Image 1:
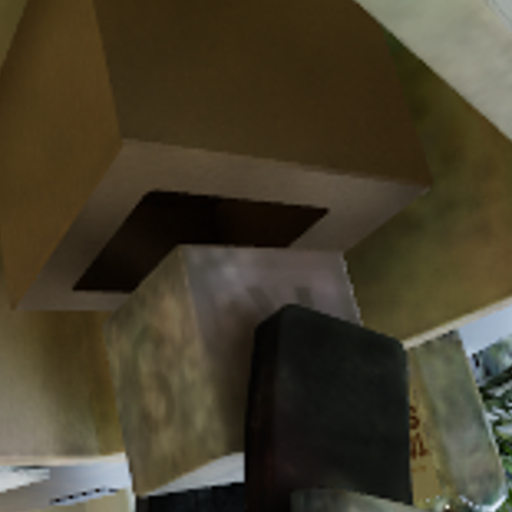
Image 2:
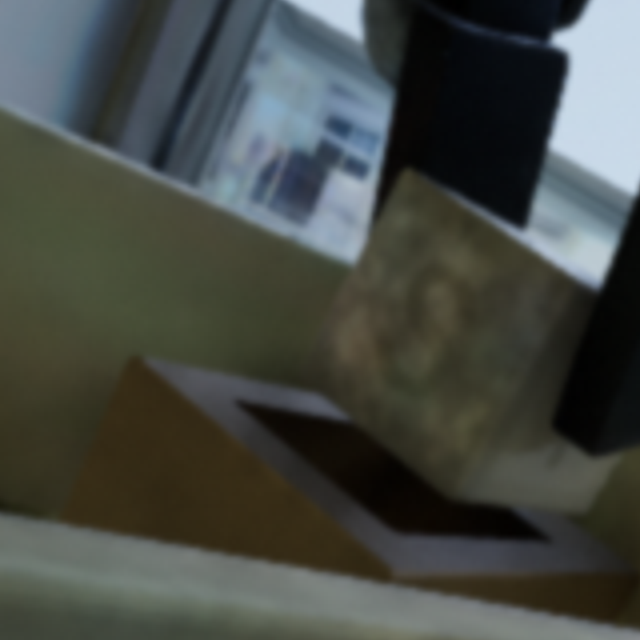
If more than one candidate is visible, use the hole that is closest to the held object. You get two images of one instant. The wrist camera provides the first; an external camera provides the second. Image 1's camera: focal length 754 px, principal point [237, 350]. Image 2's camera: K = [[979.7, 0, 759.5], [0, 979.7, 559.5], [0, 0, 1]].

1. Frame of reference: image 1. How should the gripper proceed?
Shift the held object 1.9 mm to the left and 3.7 mm nearer to the camera. Then slide it straight in.
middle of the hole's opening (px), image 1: [197, 251]
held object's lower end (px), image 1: [217, 286]
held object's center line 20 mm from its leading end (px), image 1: [244, 403]
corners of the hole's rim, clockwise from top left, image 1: [148, 188], [333, 208], [231, 295], [69, 291]
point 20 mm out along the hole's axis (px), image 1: [223, 368]
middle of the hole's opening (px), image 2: [404, 475]
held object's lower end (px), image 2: [449, 452]
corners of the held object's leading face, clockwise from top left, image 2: [293, 376], [449, 414], [586, 519], [450, 503]
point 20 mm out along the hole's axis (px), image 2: [470, 344]
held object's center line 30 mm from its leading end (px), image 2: [556, 257]
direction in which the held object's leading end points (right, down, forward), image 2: [-0.53, 0.83, 0.19]
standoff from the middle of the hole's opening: 5.3 mm
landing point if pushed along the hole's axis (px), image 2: [432, 485]
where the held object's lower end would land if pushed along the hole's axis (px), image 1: [210, 257]
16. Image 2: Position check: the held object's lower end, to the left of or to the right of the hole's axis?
right
